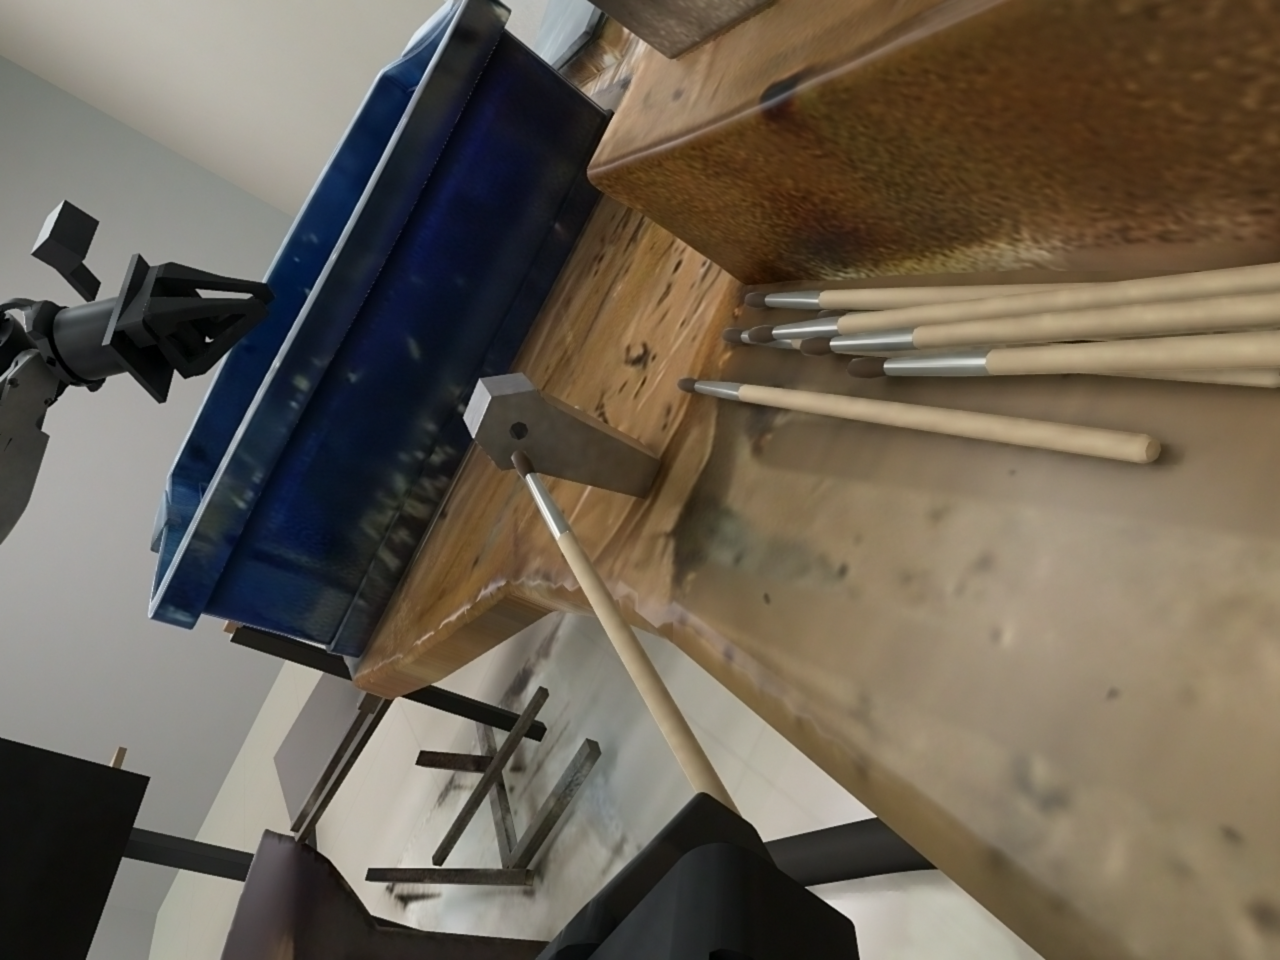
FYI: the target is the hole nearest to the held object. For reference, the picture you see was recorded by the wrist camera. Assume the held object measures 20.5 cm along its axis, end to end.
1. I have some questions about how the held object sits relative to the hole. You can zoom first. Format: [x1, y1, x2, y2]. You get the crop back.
[470, 400, 570, 500]
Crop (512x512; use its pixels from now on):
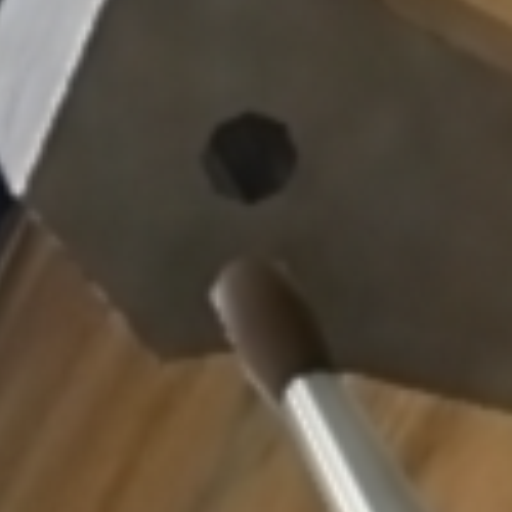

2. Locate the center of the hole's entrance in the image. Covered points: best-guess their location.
(249, 158)

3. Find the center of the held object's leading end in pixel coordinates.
(234, 260)

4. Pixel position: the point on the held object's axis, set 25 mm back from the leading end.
(348, 457)

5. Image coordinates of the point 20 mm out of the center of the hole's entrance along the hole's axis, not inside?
(304, 239)

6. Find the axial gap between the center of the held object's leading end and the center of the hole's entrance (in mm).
15.8 mm

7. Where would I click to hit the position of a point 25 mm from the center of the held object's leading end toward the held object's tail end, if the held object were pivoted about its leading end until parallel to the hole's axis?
(306, 378)

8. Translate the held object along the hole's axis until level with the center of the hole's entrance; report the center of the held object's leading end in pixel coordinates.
(194, 194)

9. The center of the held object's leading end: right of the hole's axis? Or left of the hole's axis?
left

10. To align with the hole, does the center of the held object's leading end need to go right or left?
right

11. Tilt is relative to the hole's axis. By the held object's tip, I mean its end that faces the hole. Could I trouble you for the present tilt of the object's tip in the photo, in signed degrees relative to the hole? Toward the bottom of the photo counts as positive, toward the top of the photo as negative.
-14°

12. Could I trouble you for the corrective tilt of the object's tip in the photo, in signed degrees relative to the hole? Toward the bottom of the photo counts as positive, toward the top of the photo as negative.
+14°

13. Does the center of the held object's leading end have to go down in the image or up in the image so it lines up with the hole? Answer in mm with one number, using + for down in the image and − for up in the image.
-2.4

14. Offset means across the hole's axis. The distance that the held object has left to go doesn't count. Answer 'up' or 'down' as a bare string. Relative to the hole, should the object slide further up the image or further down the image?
up

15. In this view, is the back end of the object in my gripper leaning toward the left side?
No

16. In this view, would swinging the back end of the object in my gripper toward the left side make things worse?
No
